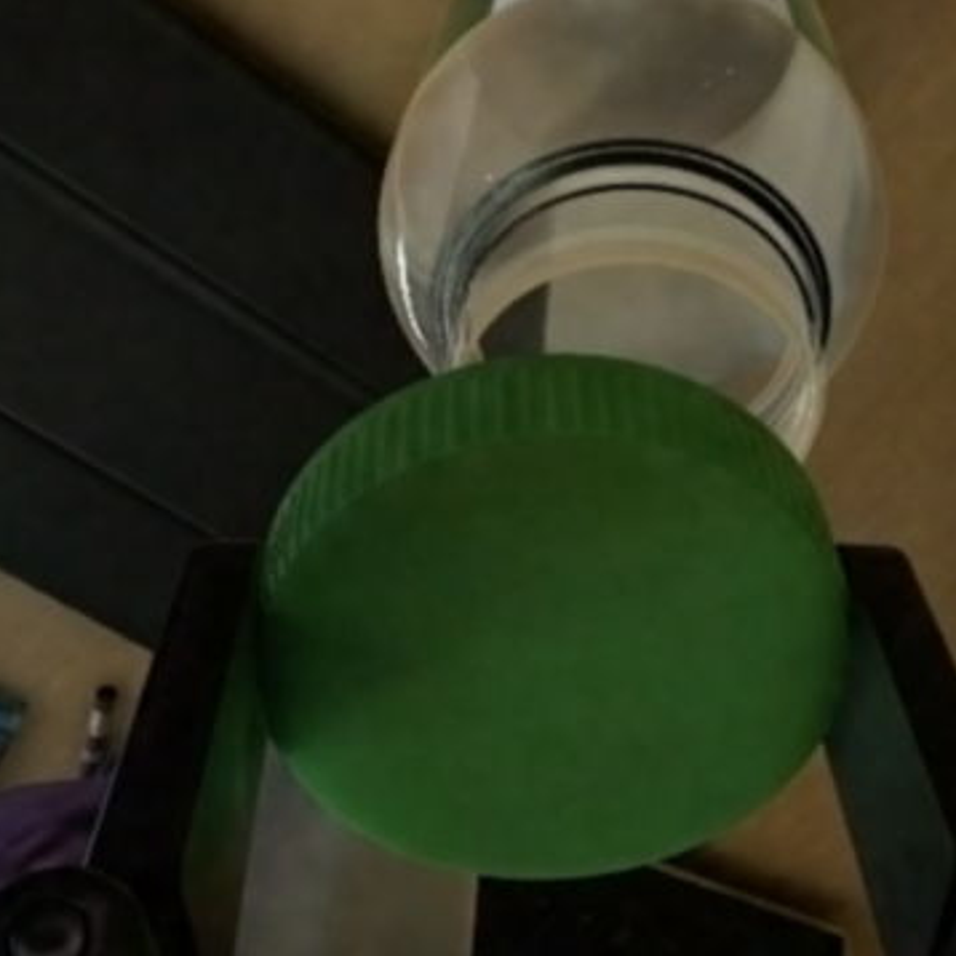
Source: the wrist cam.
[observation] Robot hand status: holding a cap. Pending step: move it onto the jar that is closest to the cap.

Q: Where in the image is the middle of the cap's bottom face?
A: (551, 598)
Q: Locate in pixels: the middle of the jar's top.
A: (633, 413)
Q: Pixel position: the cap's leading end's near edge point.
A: (550, 353)
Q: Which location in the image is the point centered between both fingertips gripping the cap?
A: (552, 577)
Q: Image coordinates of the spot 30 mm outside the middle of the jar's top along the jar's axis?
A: (635, 586)
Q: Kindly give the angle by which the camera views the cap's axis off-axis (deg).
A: 42 deg
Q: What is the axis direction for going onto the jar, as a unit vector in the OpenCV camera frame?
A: [0.03, -0.53, 0.85]
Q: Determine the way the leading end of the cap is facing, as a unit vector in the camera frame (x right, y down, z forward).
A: [-0.06, -0.46, 0.89]
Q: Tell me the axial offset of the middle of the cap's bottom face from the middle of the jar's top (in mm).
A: 33.9 mm
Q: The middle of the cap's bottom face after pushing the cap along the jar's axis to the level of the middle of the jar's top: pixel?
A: (564, 400)
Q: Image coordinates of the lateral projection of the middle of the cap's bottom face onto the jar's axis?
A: (635, 613)
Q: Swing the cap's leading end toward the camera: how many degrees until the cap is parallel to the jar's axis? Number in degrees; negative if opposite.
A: 5
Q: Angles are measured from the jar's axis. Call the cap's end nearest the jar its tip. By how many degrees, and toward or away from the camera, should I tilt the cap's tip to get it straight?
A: 5 degrees, toward the camera.
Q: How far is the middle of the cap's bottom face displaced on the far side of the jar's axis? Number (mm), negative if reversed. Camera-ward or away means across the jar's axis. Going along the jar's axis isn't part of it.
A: -1.9
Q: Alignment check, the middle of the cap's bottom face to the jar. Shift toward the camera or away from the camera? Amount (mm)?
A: Away, 1.9 mm
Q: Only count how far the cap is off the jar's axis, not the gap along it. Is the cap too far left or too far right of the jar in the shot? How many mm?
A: Left, 8.9 mm
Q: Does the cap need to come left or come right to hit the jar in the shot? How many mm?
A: Right, 8.9 mm
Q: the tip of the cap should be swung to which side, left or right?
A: right
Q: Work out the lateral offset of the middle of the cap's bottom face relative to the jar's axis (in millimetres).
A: 9.1 mm
